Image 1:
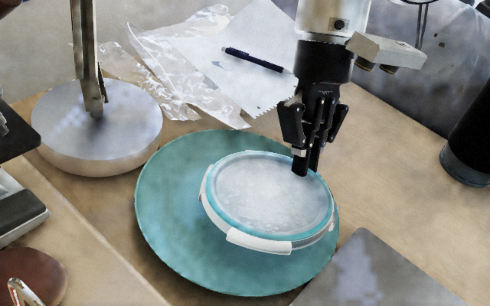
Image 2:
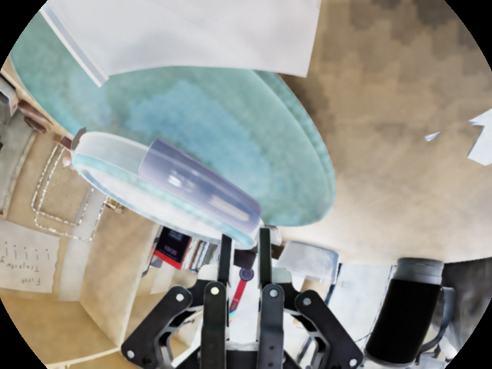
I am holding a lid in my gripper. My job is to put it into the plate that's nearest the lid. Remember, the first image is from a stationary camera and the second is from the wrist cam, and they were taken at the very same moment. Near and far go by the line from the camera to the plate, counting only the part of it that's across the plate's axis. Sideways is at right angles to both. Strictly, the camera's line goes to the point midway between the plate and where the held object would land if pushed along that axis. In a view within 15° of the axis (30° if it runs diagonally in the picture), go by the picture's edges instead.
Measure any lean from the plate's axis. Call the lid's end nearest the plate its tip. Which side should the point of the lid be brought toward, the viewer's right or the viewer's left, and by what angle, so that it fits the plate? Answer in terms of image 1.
The viewer's left, 3°
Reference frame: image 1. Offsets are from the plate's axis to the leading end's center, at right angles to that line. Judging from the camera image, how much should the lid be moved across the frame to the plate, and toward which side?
30.3 mm toward the left
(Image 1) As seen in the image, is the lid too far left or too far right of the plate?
Too far right
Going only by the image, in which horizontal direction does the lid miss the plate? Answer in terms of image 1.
Rightward
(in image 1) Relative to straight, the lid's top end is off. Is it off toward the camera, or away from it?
away
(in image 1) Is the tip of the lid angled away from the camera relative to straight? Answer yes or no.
no
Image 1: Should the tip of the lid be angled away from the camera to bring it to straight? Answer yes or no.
yes
